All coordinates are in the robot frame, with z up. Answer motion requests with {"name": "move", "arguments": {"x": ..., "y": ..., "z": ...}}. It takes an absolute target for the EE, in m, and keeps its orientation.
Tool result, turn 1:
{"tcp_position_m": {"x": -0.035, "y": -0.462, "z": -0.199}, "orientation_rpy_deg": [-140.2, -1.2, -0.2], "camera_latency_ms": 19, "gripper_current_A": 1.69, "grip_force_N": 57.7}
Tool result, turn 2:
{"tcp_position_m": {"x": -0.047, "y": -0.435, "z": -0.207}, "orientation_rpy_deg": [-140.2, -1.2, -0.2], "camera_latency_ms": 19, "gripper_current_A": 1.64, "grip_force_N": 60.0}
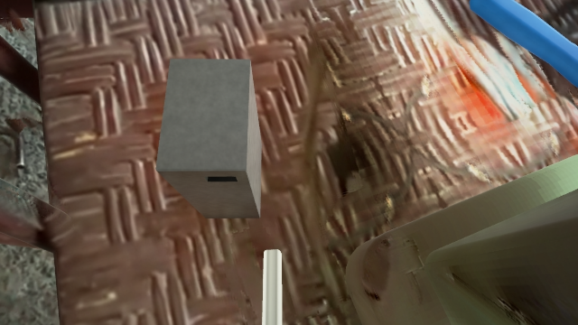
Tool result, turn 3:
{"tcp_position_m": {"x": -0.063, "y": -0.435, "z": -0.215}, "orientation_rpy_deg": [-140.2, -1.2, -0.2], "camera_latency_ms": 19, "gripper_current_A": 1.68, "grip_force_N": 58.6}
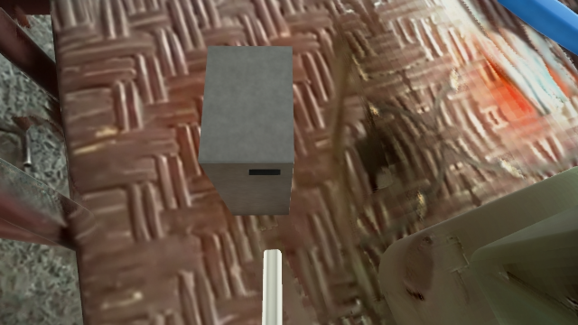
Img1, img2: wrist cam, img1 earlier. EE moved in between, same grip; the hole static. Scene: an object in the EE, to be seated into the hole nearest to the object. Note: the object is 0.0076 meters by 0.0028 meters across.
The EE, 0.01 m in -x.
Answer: {"name": "move", "arguments": {"x": -0.073, "y": -0.435, "z": -0.215}}
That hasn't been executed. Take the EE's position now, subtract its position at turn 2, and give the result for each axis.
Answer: {"x": -0.016, "y": 0.000, "z": -0.008}
